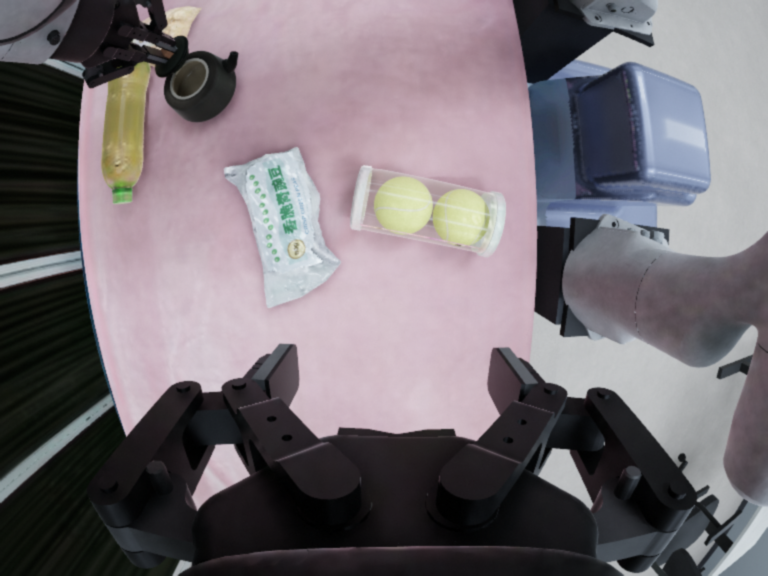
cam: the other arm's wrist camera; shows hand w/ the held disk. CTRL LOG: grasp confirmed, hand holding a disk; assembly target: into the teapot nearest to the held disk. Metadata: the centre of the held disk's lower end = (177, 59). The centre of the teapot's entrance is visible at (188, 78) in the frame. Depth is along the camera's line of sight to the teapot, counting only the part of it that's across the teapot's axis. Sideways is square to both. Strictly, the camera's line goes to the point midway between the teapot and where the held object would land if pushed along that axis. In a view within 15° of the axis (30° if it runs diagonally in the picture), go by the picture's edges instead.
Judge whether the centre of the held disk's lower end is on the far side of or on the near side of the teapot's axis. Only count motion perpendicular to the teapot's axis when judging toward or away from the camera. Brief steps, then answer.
Leading end at (177, 59), teapot at (188, 78)
Gap along the axis ≈ 7.4 mm
Pushed straight in, it lands at (180, 61)
Its miss has a component of 17.2 px to the far side
Scale that way ≈ 0.53 px/mm
Offset = 17.2 / 0.53 = 32.5 mm
Answer: far side
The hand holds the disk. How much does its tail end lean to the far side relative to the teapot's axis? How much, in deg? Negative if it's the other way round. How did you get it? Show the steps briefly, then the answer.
If it were straight, the disk would be seen about 43° from end-on
It's seen about 57° from end-on
Its tail end leans 57 - 43 = 14° to the far side, so its leading end points to the near side
Answer: 14
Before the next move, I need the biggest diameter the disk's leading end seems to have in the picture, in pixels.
33 px
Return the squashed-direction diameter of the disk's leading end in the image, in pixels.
16 px
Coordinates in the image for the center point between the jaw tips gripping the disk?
(165, 50)
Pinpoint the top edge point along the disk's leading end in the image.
(186, 45)
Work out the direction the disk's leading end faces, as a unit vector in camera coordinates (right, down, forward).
[0.24, -0.12, 0.96]
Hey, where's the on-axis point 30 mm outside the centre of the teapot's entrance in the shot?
(176, 70)
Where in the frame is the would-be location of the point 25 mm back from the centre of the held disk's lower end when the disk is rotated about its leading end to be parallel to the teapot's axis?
(167, 52)
